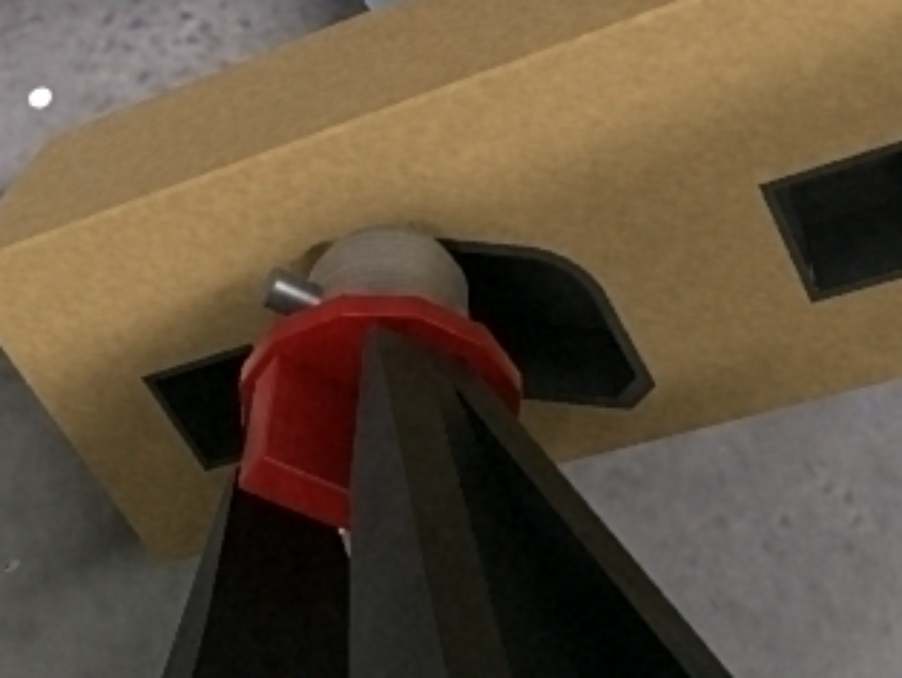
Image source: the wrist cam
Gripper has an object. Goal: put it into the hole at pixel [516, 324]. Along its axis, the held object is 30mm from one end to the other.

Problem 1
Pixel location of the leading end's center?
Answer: (389, 273)
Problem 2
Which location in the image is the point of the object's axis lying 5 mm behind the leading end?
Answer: (386, 307)
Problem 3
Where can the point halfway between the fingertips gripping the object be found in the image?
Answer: (360, 423)
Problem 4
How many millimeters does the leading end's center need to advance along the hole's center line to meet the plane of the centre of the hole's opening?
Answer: 1.9 mm
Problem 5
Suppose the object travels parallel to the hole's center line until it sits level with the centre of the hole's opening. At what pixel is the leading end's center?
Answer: (391, 263)
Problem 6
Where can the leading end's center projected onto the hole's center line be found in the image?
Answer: (515, 335)
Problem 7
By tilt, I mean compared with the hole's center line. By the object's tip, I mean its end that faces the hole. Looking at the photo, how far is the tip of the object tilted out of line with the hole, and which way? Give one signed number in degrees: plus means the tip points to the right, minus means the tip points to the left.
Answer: -7°
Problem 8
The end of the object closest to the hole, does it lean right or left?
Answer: It leans left.
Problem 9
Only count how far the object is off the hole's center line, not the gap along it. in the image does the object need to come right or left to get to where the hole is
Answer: right
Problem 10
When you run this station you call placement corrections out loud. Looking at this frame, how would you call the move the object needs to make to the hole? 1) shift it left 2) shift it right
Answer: 2
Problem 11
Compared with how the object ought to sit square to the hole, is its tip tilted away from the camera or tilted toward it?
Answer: Toward it
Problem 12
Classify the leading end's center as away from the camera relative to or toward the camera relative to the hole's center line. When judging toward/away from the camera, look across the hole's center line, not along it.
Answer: toward
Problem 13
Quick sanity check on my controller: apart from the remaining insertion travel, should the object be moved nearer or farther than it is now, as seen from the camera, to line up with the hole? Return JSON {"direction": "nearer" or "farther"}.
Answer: {"direction": "farther"}
